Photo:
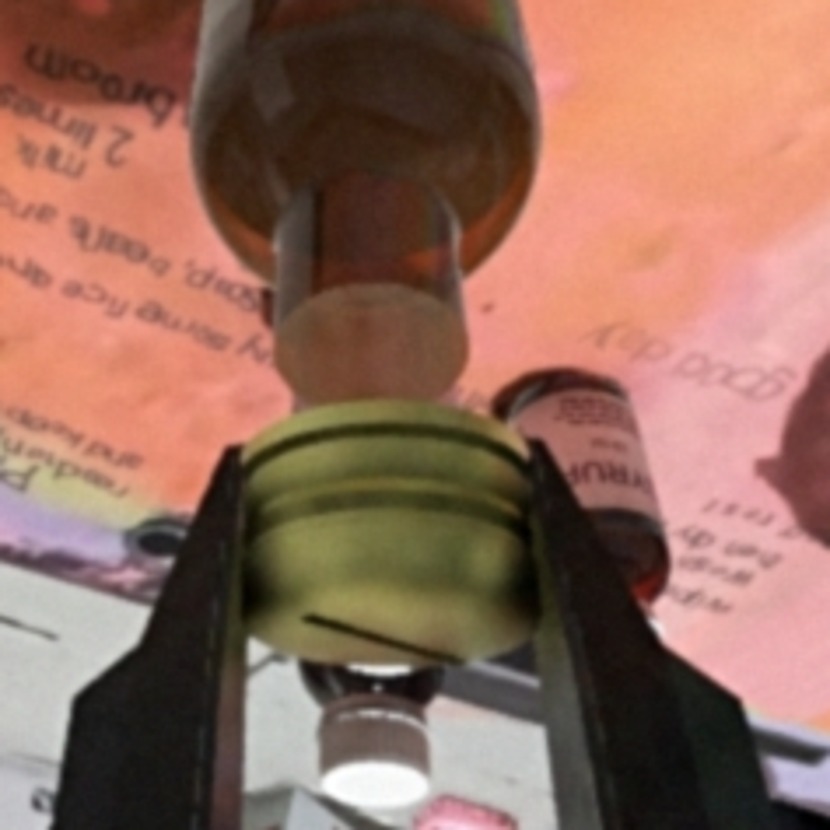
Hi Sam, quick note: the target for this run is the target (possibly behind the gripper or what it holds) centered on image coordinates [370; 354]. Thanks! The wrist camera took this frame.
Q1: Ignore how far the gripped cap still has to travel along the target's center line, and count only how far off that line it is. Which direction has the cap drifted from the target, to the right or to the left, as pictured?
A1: It has drifted to the right.

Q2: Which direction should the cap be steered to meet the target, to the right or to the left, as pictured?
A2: It should be steered to the left.

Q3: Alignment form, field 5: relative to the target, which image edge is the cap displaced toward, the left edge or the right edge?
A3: Right edge

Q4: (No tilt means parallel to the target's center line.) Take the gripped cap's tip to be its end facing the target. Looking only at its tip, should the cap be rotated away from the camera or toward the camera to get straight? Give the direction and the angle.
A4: Away from the camera, 14°

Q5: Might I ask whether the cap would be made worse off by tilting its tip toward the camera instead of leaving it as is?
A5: Yes

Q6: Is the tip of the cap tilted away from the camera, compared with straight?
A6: No

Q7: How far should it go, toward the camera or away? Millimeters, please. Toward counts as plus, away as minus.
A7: +1.5 mm
